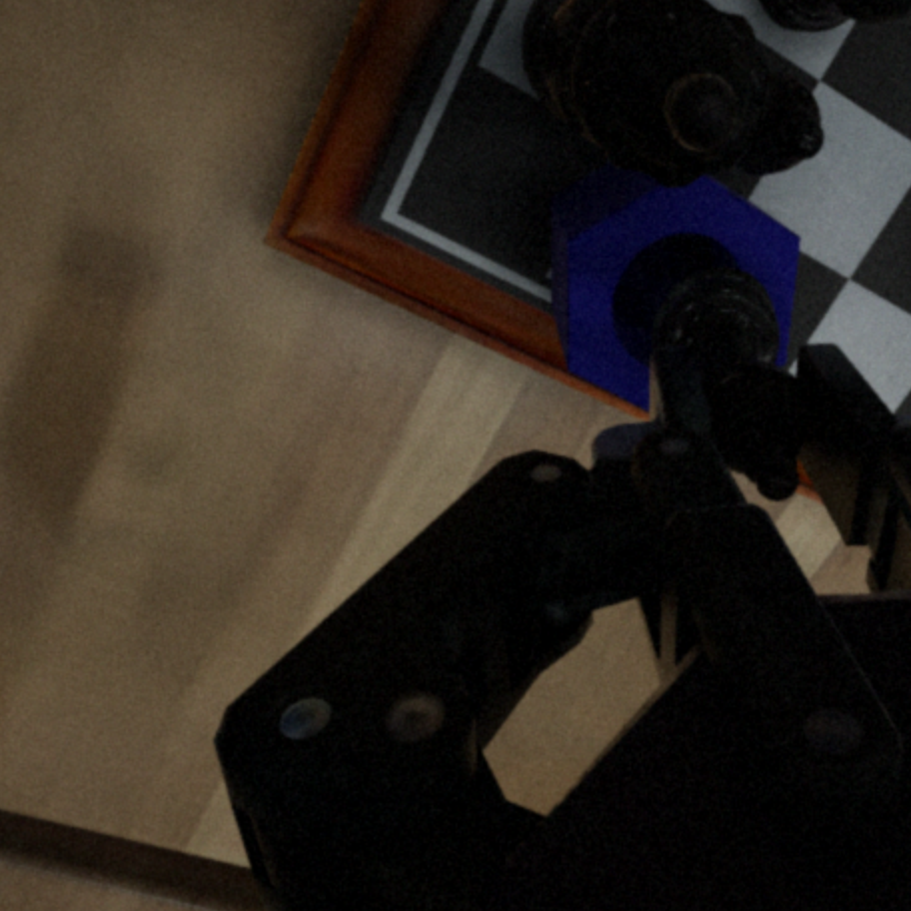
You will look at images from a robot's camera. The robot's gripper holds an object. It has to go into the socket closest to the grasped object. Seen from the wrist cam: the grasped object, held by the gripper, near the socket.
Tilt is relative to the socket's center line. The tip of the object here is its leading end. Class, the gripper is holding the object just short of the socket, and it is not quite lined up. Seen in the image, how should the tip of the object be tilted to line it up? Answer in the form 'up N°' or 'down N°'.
down 2°

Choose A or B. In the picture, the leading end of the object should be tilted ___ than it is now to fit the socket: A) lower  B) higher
A

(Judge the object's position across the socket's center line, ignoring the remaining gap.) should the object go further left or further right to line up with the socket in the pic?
further left

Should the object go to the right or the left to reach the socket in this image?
The left

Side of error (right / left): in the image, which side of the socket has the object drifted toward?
Right

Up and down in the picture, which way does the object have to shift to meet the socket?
Up

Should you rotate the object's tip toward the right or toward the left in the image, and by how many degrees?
Toward the left, 5°

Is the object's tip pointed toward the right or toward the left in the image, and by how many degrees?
Toward the right, 5°
